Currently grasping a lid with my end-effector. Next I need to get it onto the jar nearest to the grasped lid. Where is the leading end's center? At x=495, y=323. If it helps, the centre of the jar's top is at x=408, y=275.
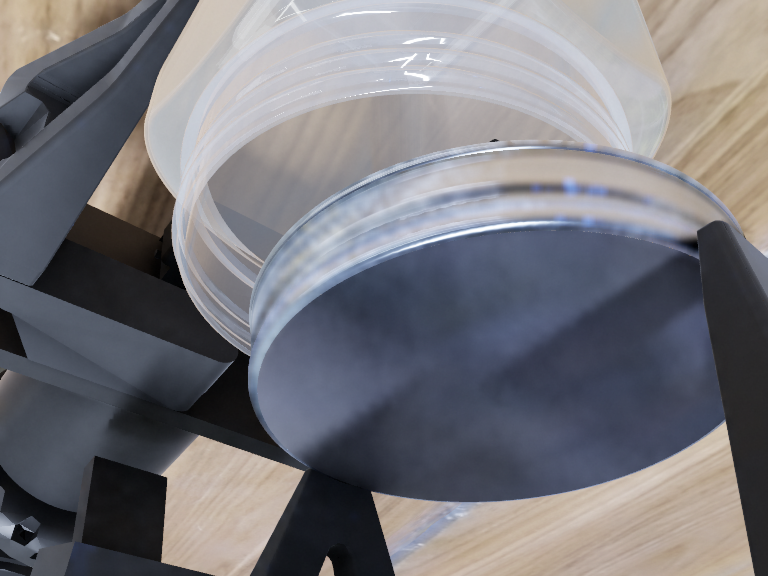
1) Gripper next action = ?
Move the lid 14 mm to the left and 11 mm nearer to the camera. Then guide it straight on.
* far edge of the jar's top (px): x=424, y=397
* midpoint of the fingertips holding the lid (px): x=498, y=379
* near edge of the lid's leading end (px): x=493, y=139
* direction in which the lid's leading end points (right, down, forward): [-0.03, -0.78, 0.63]
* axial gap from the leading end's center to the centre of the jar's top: 4 mm
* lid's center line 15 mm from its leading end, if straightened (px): x=503, y=395
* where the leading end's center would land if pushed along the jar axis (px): x=493, y=307
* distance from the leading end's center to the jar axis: 18 mm
